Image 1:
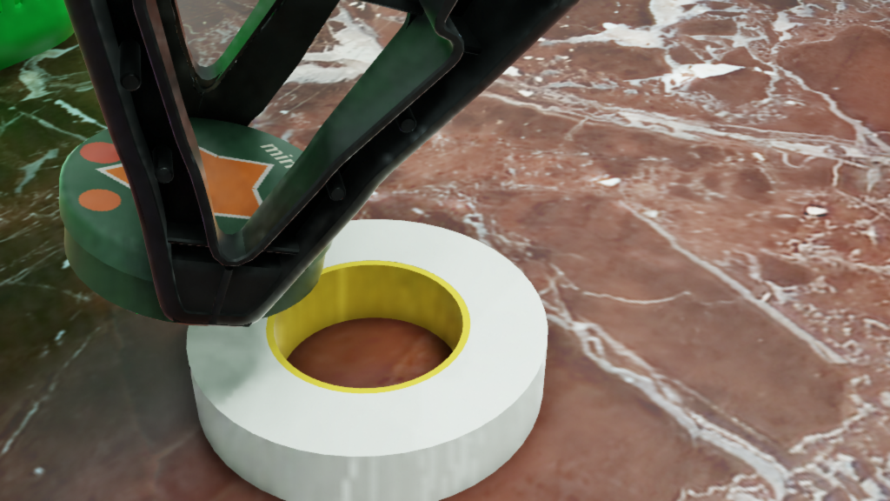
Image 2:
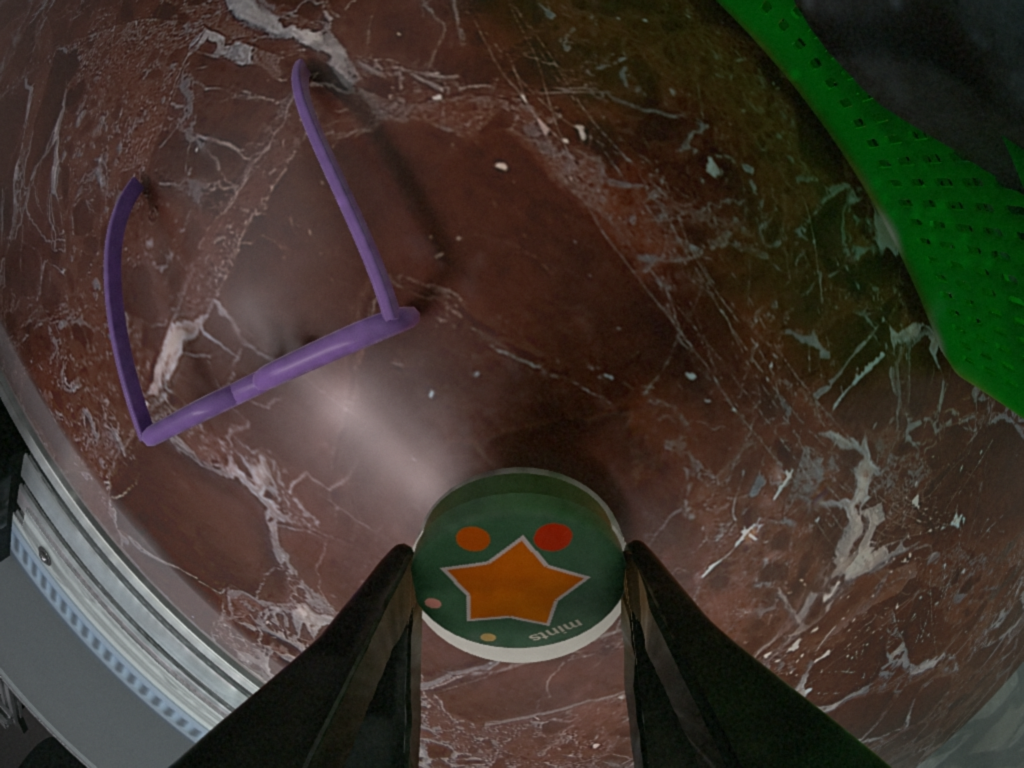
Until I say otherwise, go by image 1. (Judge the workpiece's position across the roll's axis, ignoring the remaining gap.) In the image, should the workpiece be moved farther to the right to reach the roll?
Yes
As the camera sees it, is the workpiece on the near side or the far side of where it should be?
the near side
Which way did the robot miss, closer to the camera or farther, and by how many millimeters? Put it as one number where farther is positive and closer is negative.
-1.4 mm
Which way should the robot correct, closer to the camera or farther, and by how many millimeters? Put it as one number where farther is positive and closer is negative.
+1.4 mm
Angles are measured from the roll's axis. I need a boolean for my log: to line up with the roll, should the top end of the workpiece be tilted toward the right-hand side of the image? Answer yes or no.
no
